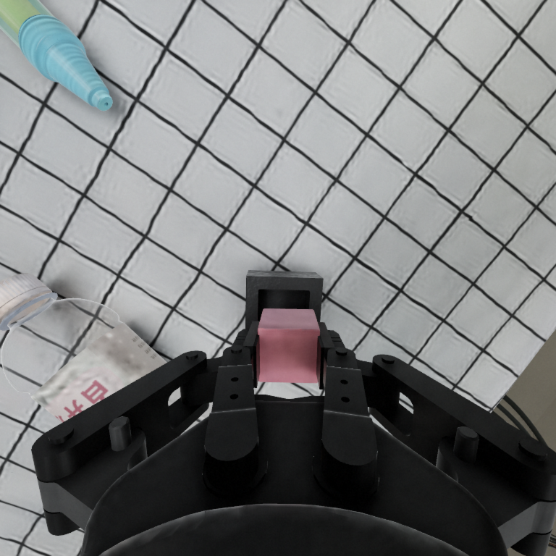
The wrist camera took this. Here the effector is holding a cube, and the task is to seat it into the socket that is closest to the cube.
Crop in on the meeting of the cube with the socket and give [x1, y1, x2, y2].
[220, 250, 360, 390]
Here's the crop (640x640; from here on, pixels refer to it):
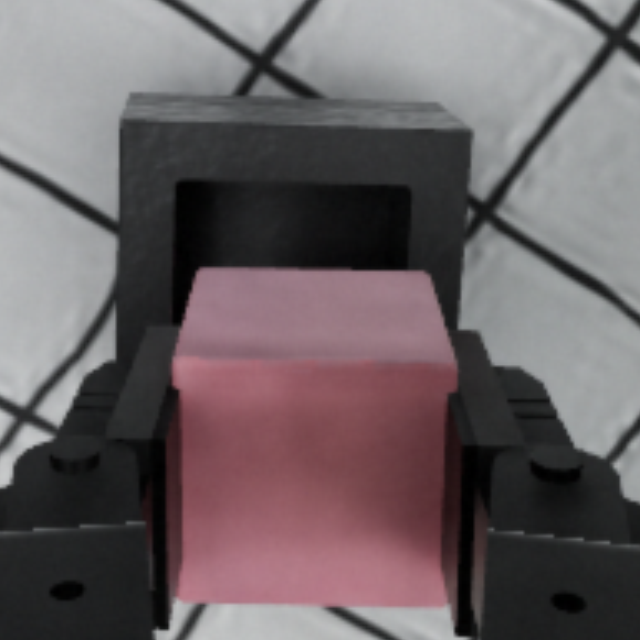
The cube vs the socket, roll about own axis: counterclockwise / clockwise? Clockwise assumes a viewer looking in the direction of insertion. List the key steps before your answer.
Across its leading end, its midline runs from (197, 370) to (426, 374)
Matched to the socket, that would run from (197, 366) to (426, 378)
So it's rolled about 2° counterclockwise
Answer: Counterclockwise
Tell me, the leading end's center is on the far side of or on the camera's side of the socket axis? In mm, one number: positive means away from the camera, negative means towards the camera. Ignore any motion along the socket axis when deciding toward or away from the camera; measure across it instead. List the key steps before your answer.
Leading end at (311, 372), socket at (289, 293)
Gap along the axis ≈ 12.3 mm
Pushed straight in, it lands at (303, 342)
Its miss has a component of 50.5 px away from the camera
Scale that way ≈ 6.19 px/mm
Offset = 50.5 / 6.19 = 8.2 mm
Answer: 8.2
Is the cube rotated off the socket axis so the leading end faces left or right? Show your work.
Leading end at (311, 372)
30 mm back along its center line: (312, 476)
If it were straight, that would be at (335, 469)
The difference has a component of 24.2 px left
At about 8.43 px/mm, that's 24.2 / 8.43 = 2.9 mm
Its tail end leans asin(2.9 / 30) = 6° that way, so its leading end points right
Answer: Right
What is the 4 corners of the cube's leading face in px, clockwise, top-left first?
(196, 265), (430, 269), (422, 476), (197, 471)
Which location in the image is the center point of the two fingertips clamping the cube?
(311, 415)
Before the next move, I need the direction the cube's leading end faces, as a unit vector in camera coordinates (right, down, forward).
[0.03, -0.21, 0.98]
